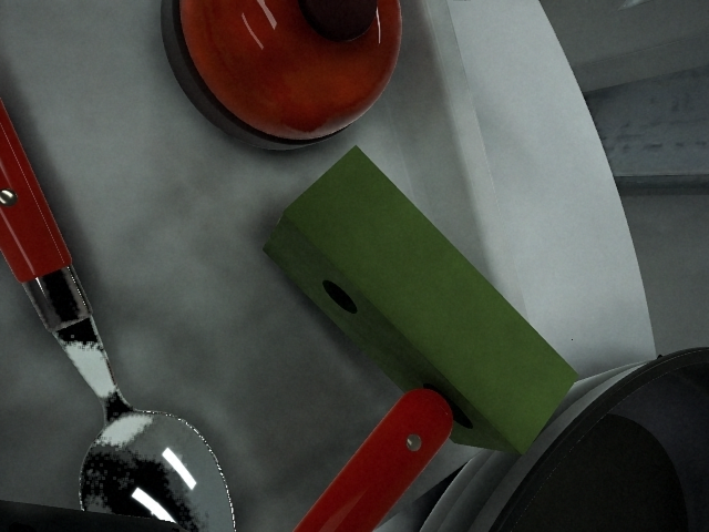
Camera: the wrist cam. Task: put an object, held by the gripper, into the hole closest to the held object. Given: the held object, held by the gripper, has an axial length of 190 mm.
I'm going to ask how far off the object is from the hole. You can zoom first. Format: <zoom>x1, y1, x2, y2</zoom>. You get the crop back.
<zoom>260, 282, 510, 532</zoom>
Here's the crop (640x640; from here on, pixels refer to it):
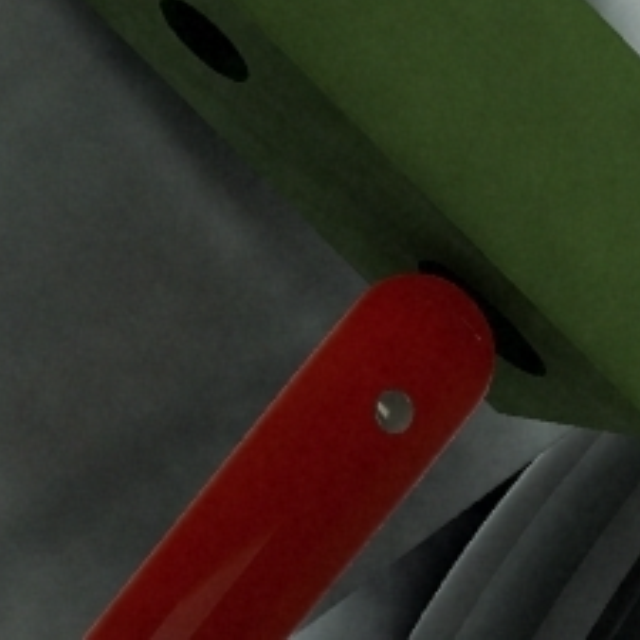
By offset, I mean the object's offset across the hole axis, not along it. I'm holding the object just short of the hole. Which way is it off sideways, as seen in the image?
Left.
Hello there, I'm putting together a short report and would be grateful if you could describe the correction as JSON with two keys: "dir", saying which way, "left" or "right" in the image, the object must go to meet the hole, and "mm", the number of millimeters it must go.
{"dir": "right", "mm": 3}
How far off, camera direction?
4 mm too close to the camera.
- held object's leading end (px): (464, 295)
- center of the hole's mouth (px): (481, 318)
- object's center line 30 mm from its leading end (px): (293, 504)
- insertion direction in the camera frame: [0.65, -0.67, 0.35]
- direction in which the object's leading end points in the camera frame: [0.66, -0.66, 0.36]
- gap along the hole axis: 0 mm
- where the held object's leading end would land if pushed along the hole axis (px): (466, 293)
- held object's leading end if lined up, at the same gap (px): (479, 320)
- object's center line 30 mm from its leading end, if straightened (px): (295, 506)
